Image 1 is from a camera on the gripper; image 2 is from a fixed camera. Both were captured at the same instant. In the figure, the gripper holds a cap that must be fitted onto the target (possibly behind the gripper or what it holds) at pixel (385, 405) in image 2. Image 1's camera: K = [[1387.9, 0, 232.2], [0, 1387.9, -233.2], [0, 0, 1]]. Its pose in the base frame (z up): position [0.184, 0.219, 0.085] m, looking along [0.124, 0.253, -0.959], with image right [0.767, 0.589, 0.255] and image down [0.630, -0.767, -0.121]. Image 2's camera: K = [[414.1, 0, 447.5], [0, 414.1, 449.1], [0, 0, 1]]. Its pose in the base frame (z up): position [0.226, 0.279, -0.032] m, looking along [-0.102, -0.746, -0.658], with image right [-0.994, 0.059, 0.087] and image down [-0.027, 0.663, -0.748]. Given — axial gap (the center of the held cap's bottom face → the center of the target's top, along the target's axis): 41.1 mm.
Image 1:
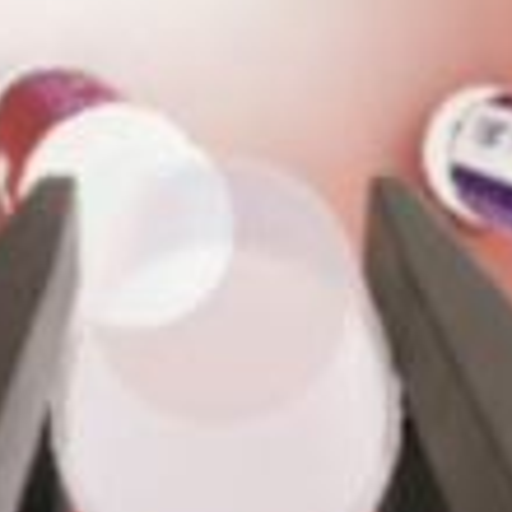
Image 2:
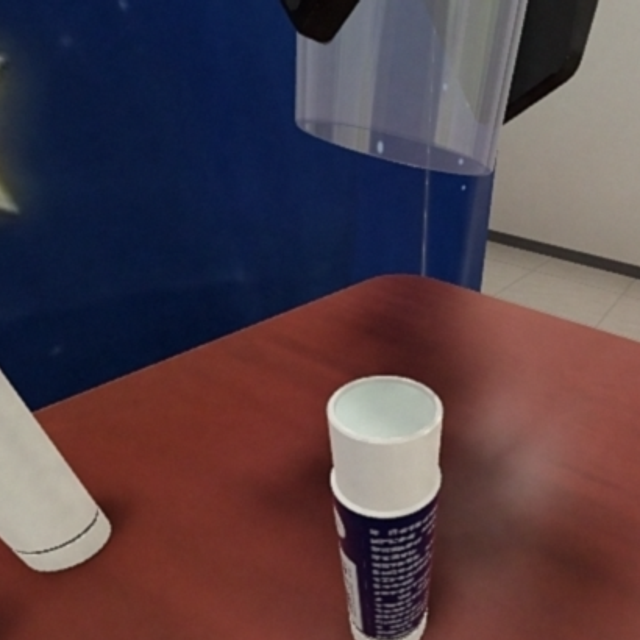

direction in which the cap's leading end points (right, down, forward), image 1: [-0.03, 0.02, 1.00]
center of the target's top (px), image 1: x=142, y=229
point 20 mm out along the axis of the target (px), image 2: x=384, y=305
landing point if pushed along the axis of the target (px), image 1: x=134, y=210
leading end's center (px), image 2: x=398, y=151
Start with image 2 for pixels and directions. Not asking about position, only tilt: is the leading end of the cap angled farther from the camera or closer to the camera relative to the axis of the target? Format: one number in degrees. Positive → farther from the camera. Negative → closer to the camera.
-12.4
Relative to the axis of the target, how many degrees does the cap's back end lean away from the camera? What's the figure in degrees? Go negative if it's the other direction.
12.4
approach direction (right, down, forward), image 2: [-0.09, 0.75, 0.66]
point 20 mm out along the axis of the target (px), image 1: x=179, y=267
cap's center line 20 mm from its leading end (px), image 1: x=225, y=391
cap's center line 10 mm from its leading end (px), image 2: x=409, y=50
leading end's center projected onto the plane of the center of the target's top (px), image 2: x=396, y=409
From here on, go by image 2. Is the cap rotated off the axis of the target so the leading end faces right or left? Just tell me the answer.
left
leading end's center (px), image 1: x=220, y=296
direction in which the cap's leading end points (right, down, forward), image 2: [-0.19, 0.87, 0.46]
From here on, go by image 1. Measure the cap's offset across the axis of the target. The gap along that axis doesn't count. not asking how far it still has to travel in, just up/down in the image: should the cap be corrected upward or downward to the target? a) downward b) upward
a
